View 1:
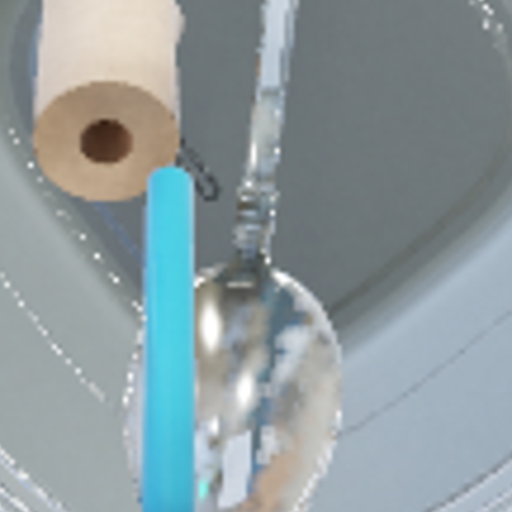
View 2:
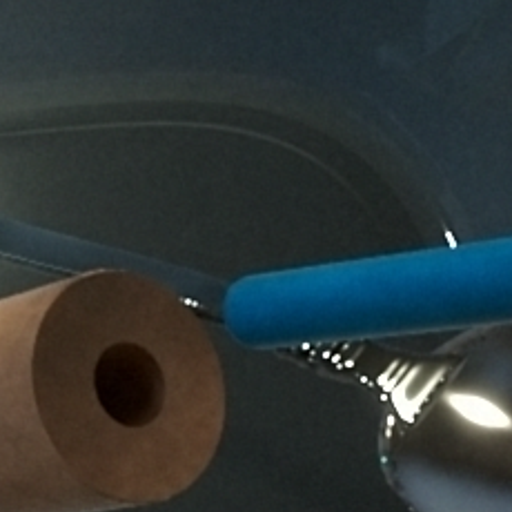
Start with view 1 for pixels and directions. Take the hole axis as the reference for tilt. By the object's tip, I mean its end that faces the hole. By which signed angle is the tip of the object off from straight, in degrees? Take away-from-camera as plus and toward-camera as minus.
-5°

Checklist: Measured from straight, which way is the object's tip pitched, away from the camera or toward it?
The tip is pitched 5° toward the camera.

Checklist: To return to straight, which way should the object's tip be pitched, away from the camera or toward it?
The tip should be pitched 5° away from the camera.

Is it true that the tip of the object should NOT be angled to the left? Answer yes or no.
no

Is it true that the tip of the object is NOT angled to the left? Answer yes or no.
yes

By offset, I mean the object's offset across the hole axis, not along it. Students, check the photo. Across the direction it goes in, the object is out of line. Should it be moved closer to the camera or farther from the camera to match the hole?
Closer

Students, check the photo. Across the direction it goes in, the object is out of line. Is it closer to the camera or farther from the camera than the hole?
Farther

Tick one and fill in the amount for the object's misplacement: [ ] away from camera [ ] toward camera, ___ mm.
Away from camera, 2.1 mm

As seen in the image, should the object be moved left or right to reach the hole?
Left
